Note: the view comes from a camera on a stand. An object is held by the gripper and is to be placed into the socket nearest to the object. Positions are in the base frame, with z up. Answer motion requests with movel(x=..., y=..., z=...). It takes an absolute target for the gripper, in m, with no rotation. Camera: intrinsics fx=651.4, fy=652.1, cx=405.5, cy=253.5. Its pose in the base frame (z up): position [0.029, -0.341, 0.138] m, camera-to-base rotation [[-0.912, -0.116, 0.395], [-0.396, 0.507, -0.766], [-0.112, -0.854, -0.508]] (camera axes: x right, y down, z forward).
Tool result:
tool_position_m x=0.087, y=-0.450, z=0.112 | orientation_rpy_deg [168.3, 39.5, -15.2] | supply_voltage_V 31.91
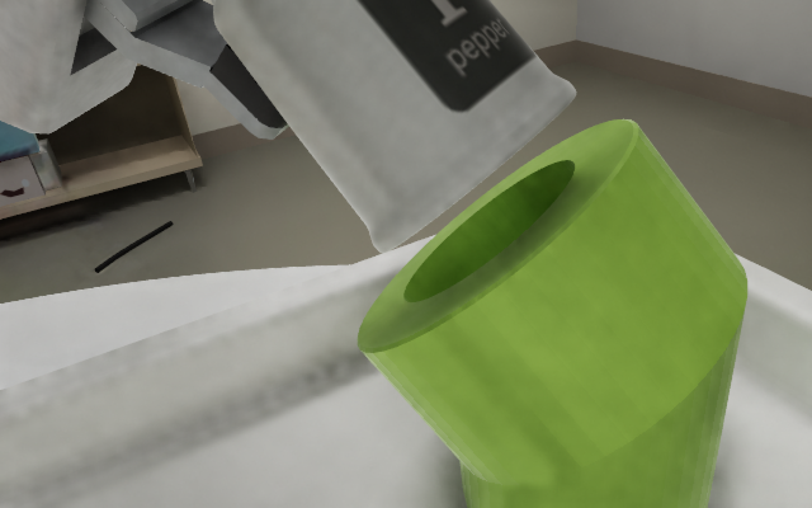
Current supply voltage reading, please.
31.91 V
